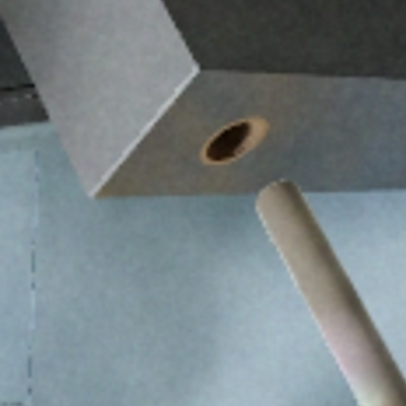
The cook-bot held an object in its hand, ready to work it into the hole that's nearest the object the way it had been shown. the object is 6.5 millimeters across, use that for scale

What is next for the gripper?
Move the object 1 mm left and 4 mm to the far side. Then slide it straight in.

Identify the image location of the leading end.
x=273, y=190

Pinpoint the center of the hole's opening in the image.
x=234, y=141

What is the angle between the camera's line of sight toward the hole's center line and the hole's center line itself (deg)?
64°

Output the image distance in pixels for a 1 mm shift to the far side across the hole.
3.2

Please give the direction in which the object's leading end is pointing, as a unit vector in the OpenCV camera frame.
[-0.43, -0.70, 0.56]

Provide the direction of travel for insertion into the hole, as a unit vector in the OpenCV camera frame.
[-0.44, -0.71, 0.55]

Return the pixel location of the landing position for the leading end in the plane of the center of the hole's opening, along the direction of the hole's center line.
x=236, y=123

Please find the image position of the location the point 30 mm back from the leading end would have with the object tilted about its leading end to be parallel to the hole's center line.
x=381, y=385

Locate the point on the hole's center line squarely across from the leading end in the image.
x=270, y=207
